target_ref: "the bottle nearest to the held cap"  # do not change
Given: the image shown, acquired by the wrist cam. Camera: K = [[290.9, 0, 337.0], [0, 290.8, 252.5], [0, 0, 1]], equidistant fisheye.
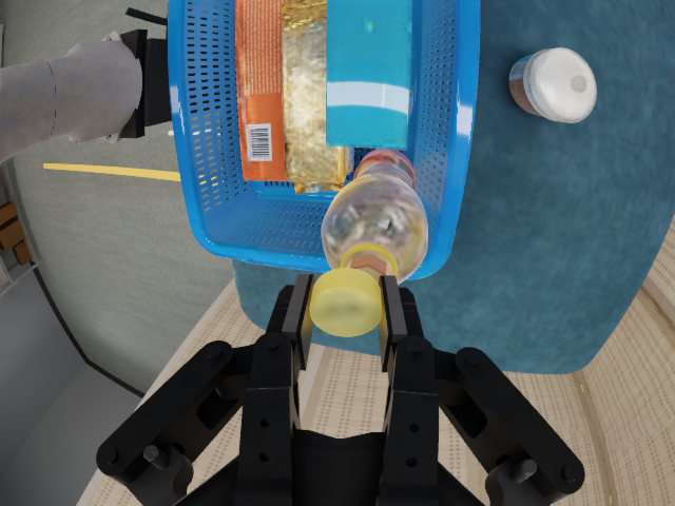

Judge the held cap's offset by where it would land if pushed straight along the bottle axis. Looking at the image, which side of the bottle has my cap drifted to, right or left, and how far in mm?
Left, 7.4 mm

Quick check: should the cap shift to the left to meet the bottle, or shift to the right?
It should shift to the right.

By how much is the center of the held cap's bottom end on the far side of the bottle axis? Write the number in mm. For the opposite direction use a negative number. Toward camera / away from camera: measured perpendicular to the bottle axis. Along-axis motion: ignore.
-5.1

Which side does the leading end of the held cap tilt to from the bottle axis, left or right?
Left

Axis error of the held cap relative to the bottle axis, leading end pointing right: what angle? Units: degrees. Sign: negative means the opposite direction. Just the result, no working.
-8

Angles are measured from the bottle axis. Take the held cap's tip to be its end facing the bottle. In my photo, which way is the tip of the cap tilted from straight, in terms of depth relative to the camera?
Toward the camera

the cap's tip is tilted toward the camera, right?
yes
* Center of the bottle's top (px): [365, 285]
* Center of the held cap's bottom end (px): [346, 292]
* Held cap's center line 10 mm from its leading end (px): [345, 309]
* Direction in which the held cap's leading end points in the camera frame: [0.07, -0.59, 0.80]
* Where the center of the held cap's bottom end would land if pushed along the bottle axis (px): [352, 273]
